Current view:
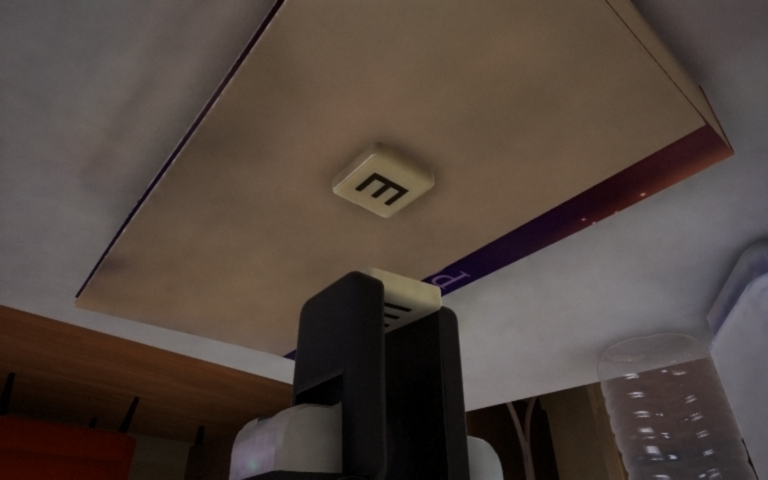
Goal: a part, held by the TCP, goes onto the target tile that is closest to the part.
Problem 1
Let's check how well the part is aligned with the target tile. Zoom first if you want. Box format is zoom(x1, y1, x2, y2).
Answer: zoom(240, 120, 470, 350)
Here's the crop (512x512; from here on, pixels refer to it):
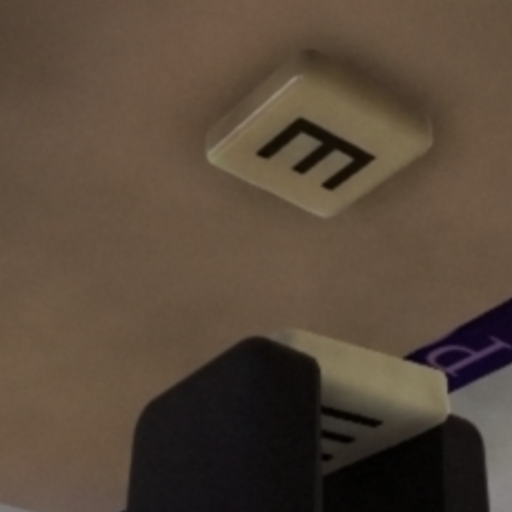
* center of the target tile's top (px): [318, 154]
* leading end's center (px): [320, 388]
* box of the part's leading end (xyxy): [193, 322, 453, 442]
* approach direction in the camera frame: [-0.01, -0.84, 0.55]
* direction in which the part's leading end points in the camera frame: [0.00, -0.84, 0.55]
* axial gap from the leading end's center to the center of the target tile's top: 27.7 mm
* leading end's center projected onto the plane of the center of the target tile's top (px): [317, 173]
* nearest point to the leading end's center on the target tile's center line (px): [322, 372]
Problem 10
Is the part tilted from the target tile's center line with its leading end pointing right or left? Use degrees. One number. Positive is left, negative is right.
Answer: -1
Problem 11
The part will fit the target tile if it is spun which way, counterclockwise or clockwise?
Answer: clockwise
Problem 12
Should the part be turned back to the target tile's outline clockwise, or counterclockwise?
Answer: clockwise
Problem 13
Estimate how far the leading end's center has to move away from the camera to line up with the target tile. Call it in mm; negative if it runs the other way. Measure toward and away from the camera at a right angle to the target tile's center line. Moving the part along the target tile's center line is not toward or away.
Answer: -3.4
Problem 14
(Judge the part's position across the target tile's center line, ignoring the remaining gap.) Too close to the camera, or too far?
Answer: Too far.
